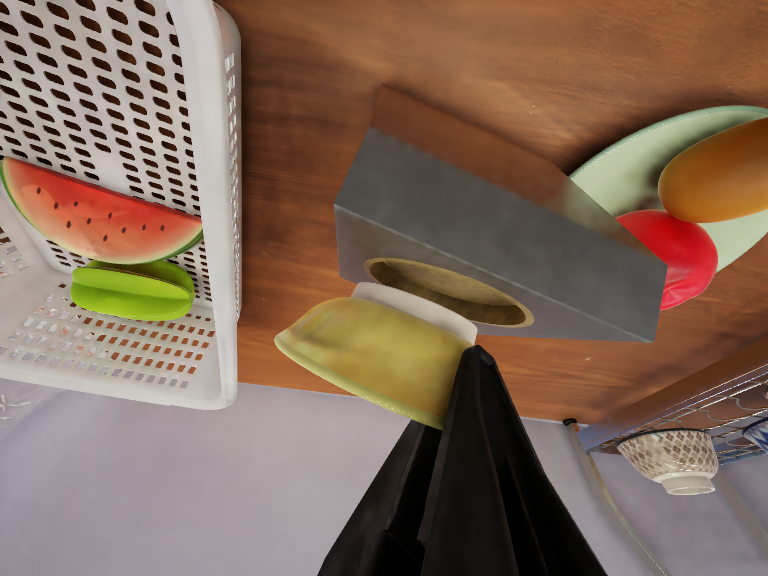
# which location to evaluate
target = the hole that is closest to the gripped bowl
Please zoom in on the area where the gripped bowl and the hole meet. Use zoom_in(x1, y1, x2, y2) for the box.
zoom_in(270, 220, 590, 540)
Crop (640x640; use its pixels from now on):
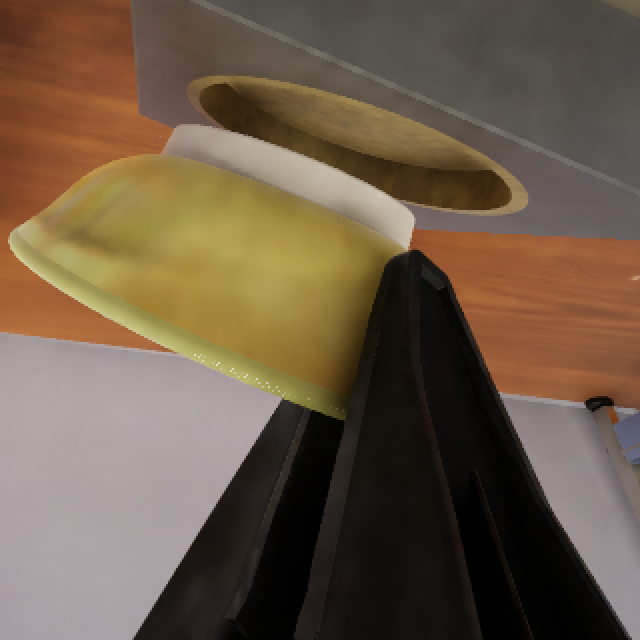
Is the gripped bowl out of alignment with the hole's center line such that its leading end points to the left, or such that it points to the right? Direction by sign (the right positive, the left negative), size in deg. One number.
1
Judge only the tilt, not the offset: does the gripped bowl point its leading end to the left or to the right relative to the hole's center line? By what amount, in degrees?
Right, 1 deg
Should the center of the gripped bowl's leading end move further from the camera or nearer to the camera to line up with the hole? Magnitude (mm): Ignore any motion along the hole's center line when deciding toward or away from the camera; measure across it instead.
Unclear from this view: somewhere between 5.0 mm further and 15.0 mm further. I'd look again from closer, or from another side.
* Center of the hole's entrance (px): [342, 153]
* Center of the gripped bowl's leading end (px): [290, 175]
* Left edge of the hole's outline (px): [200, 103]
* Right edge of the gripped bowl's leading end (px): [412, 221]
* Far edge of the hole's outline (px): [328, 178]
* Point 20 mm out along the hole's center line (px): [319, 219]
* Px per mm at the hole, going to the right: 3.6
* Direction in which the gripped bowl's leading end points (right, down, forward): [0.37, -0.91, 0.18]
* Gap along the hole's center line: 12.2 mm
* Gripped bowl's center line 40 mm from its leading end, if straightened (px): [238, 317]
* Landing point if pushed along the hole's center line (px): [305, 134]
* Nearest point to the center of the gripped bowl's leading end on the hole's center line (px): [328, 193]
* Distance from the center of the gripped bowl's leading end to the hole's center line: 13.2 mm
